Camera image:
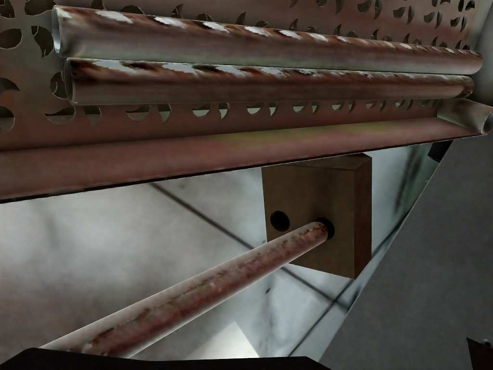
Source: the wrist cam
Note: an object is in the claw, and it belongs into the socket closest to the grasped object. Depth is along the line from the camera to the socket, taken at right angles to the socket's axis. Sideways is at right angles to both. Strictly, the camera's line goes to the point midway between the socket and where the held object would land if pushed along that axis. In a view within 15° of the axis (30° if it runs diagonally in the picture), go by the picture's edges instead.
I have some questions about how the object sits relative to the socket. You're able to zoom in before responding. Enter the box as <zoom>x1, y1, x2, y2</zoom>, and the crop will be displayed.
<zoom>270, 200, 370, 300</zoom>
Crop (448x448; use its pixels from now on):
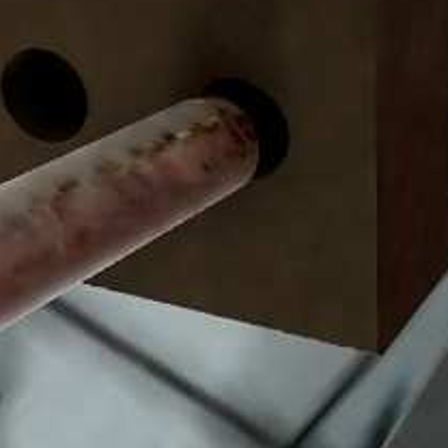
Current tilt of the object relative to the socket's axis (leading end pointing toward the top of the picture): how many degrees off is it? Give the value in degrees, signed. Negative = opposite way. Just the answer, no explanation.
-6
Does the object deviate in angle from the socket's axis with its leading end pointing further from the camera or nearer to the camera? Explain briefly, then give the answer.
If it were straight, the object would be seen about 35° from end-on
It's seen about 28° from end-on
Its rear end leans 35 - 28 = 7° nearer to the camera, so its leading end points further from the camera
Answer: further
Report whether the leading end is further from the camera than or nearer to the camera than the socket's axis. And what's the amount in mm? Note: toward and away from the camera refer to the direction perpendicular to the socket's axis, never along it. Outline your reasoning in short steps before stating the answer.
Leading end at (212, 143), socket at (237, 129)
Gap along the axis ≈ 2.6 mm
Pushed straight in, it lands at (220, 137)
Its miss has a component of 18.3 px further from the camera
Scale that way ≈ 5.51 px/mm
Offset = 18.3 / 5.51 = 3.3 mm
Answer: 3.3 mm further
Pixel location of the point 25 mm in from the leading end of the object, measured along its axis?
(138, 182)
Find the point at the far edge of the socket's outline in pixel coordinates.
(203, 158)
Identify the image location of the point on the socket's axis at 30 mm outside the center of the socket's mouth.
(144, 210)
